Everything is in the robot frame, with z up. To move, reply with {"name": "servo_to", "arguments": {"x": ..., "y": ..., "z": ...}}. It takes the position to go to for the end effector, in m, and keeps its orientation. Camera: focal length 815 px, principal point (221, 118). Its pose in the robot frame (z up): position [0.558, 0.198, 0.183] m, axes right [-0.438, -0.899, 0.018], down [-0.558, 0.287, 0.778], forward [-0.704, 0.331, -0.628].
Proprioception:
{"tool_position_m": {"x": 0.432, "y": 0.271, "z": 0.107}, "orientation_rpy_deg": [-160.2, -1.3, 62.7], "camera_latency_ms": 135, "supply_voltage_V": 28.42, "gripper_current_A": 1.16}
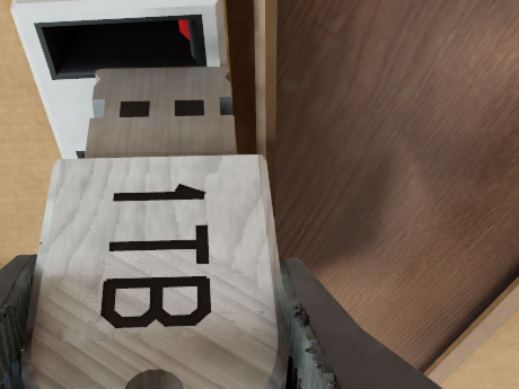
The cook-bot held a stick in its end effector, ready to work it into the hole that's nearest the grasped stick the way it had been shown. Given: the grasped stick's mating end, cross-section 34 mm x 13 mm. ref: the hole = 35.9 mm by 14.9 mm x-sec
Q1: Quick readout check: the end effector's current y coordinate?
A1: 0.271 m

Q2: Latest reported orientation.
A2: [-160.2, -1.3, 62.7]
